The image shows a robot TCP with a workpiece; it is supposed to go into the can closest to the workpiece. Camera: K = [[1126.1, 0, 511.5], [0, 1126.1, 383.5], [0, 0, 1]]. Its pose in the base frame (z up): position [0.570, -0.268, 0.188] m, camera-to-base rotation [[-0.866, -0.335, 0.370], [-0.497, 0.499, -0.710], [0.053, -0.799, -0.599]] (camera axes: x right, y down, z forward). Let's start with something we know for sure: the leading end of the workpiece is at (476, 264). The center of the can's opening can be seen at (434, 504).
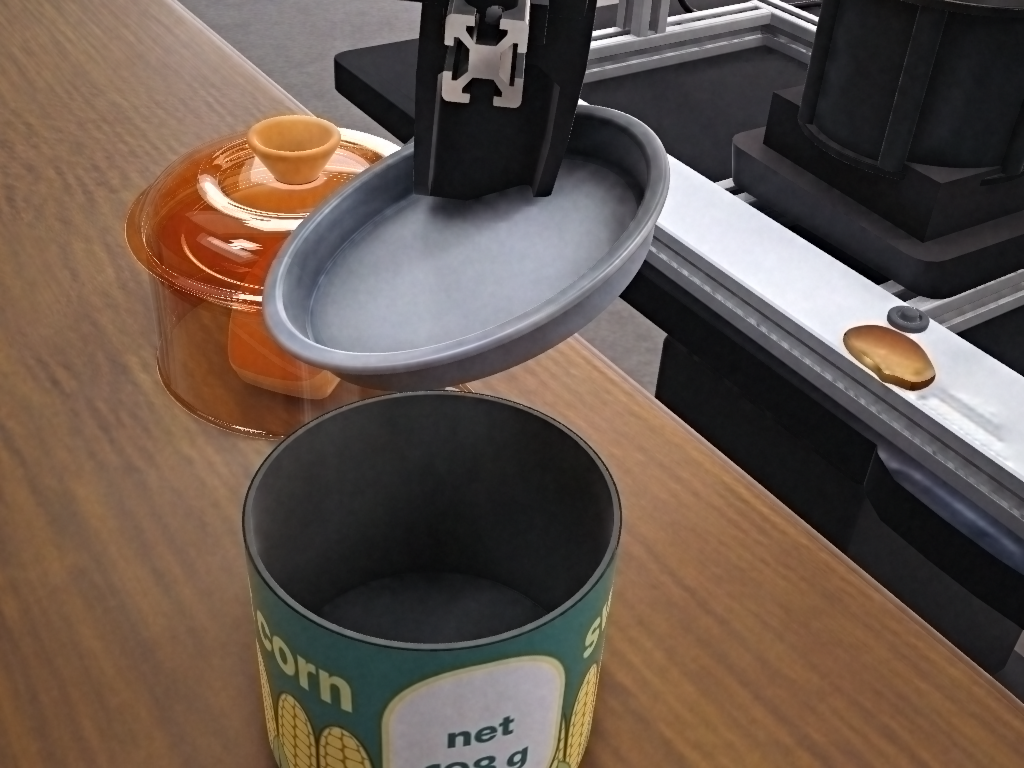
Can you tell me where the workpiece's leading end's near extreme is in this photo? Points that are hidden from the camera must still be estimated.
(479, 381)
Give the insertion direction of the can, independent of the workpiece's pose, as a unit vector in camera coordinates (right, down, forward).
[-0.05, 0.80, 0.60]
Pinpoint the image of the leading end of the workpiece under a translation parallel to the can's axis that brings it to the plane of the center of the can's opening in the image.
(468, 458)
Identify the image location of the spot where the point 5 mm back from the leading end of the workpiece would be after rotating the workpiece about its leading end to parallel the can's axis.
(477, 236)
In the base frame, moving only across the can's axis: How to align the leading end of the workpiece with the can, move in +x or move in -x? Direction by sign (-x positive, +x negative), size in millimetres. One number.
1.4
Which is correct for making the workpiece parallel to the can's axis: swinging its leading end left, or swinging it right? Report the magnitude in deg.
23° left
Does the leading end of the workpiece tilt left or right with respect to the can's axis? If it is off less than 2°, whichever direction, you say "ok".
Right
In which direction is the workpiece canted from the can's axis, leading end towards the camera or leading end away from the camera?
Away
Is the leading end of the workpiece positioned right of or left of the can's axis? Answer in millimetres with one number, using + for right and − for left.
5.8
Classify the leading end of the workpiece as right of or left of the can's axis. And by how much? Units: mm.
5.8 mm right
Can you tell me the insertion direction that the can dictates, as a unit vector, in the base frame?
[0.00, 0.00, -1.00]
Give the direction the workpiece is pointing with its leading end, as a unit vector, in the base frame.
[-0.31, -0.23, -0.92]
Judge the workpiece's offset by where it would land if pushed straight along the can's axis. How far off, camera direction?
12.3 mm too far from the camera.
